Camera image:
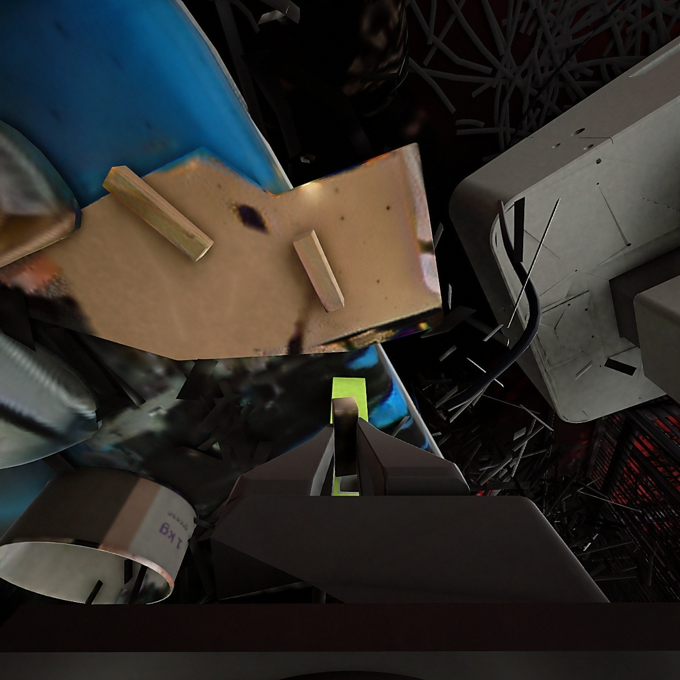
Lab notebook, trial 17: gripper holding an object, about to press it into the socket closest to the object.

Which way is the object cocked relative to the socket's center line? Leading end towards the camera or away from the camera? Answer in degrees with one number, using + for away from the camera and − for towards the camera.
-10
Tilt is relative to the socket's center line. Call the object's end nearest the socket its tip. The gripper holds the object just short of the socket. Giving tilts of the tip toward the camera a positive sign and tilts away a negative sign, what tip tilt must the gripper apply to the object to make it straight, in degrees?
-10°
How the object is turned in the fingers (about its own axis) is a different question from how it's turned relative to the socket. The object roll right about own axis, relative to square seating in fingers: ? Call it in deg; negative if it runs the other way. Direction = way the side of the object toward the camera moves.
8
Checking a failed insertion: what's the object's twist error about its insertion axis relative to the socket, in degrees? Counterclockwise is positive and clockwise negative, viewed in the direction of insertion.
9°
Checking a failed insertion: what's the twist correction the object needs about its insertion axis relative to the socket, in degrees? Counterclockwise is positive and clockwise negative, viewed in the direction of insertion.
-9°
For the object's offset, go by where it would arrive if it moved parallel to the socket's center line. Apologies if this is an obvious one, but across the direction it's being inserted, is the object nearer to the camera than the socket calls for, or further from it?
further
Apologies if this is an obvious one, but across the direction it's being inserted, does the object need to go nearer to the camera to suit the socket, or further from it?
nearer
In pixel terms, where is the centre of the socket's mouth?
(352,481)
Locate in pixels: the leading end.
(345,468)
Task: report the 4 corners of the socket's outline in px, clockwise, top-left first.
(340,470), (363,471), (364,492), (339,491)
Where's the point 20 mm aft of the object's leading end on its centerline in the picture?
(344,438)
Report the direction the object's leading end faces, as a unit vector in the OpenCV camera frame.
[0.01, 0.91, 0.41]
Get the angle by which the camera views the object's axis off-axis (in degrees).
42
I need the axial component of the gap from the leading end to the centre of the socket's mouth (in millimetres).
3.5
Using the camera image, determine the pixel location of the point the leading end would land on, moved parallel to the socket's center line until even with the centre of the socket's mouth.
(344,472)
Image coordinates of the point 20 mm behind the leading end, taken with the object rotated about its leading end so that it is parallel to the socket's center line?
(346,443)
